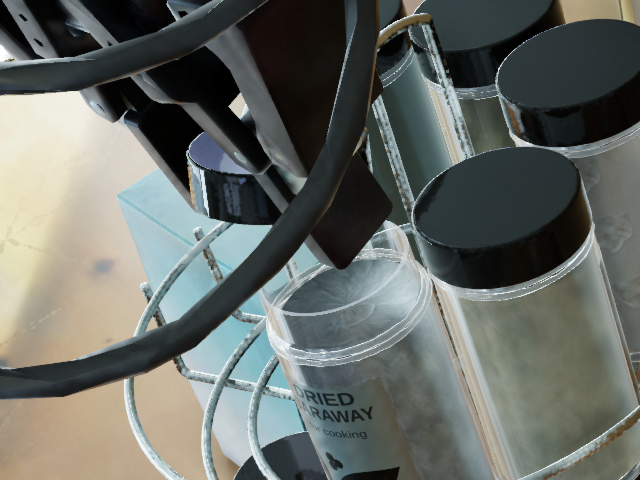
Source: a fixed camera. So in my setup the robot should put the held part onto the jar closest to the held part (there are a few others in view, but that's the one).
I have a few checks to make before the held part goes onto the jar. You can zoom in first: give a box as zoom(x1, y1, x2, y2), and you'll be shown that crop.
zoom(160, 0, 520, 360)
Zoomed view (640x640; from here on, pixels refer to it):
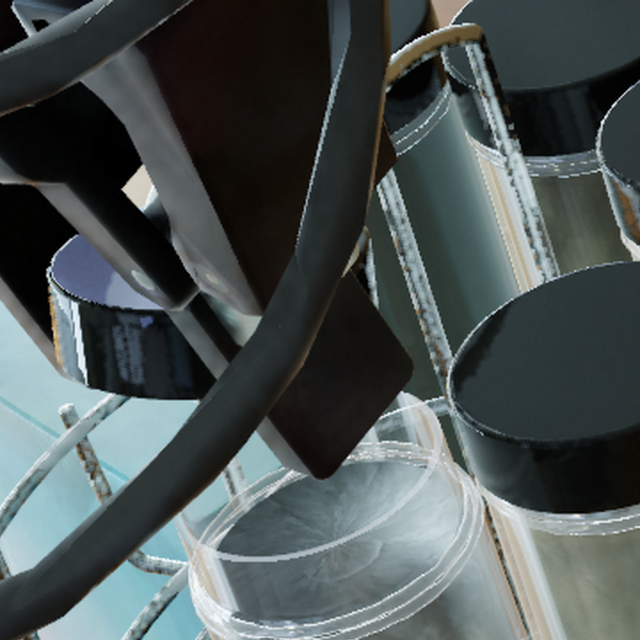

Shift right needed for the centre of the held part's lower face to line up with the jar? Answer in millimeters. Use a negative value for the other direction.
4.8

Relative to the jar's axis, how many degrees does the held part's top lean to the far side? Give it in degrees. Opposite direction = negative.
9

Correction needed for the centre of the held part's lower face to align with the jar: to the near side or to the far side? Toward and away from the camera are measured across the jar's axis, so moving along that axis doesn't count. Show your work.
Leading end at (217, 336), jar at (306, 470)
Gap along the axis ≈ 29.1 mm
Pushed straight on, it lands at (281, 502)
Its miss has a component of 21.2 px to the near side
Scale that way ≈ 3.94 px/mm
Offset = 21.2 / 3.94 = 5.4 mm
=> far side

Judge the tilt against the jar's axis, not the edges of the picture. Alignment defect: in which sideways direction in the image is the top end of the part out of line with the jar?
Right

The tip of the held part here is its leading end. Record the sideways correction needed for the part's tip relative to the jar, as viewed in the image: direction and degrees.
Right, 13°

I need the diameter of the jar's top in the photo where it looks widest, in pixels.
283 px

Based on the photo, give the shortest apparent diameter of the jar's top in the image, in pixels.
155 px

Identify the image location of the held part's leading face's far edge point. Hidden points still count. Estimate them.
(191, 281)

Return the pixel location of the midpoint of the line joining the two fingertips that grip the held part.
(245, 382)

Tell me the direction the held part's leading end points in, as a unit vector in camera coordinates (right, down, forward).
[0.10, 0.91, 0.39]

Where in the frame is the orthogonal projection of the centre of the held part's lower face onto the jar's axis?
(243, 305)
